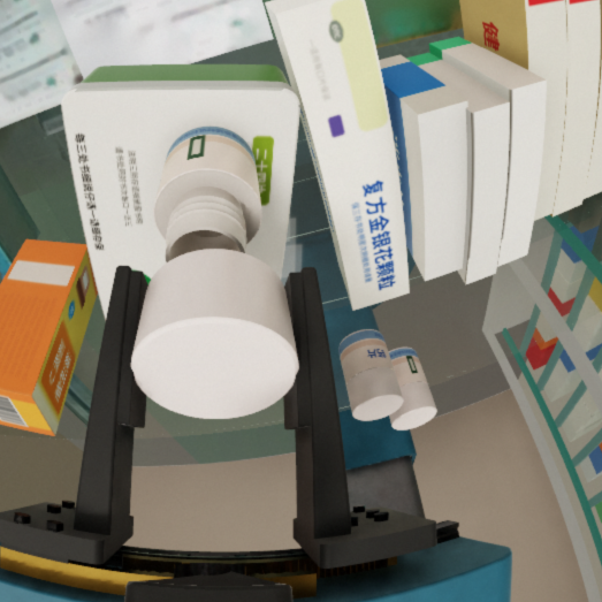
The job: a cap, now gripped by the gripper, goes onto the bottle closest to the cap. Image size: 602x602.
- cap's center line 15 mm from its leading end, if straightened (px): (215, 346)
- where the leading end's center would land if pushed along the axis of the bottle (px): (217, 259)

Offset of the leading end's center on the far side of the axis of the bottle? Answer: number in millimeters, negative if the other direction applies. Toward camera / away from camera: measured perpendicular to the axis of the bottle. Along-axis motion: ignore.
0.0
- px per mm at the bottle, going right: 3.1

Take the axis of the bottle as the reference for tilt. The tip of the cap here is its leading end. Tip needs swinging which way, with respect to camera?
Toward the camera.

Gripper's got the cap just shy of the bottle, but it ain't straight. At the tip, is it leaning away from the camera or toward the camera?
Away
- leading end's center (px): (216, 305)
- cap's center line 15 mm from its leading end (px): (215, 343)
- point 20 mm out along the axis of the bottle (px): (202, 304)
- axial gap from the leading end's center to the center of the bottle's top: 20.2 mm
